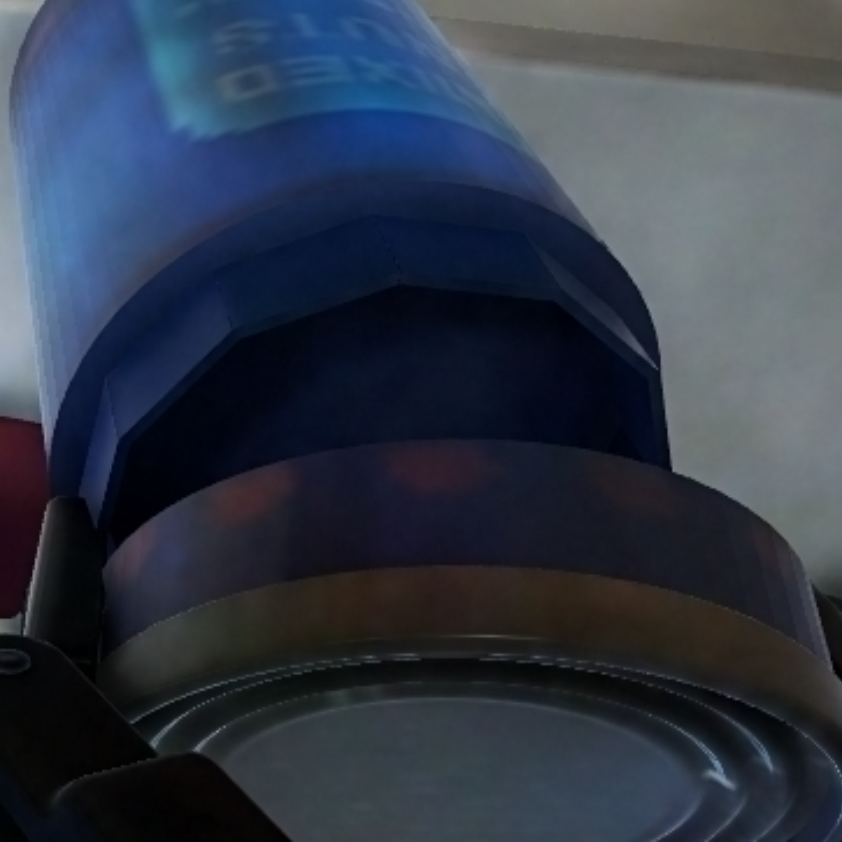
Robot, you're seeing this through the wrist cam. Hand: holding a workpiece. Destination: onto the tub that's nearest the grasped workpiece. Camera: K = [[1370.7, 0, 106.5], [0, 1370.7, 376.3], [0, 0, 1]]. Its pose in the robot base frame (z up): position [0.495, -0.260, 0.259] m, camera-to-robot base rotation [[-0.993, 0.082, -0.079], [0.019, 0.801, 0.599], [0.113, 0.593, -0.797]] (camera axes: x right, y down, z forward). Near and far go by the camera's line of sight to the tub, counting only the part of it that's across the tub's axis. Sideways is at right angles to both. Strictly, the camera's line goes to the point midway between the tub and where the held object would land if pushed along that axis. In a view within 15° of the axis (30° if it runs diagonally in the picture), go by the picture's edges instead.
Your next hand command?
Swing the workpiece's rear end 16 deg right and 9 deg to the near side, pivoting on its leading end. Move the workpiece 5.4 mm to the near side. Then guide it straight on.
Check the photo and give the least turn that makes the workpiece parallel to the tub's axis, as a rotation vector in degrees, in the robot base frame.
[14, -12, 0]
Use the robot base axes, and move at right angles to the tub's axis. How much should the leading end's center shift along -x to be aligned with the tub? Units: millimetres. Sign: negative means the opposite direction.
-2.2
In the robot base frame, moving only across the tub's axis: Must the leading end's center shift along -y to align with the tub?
Yes
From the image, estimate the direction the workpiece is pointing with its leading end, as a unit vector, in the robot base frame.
[-0.20, -0.25, -0.95]
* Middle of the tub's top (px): (382, 524)
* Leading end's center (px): (433, 643)
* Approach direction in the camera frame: [-0.11, -0.59, 0.80]
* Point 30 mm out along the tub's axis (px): (469, 740)
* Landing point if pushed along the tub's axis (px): (397, 554)
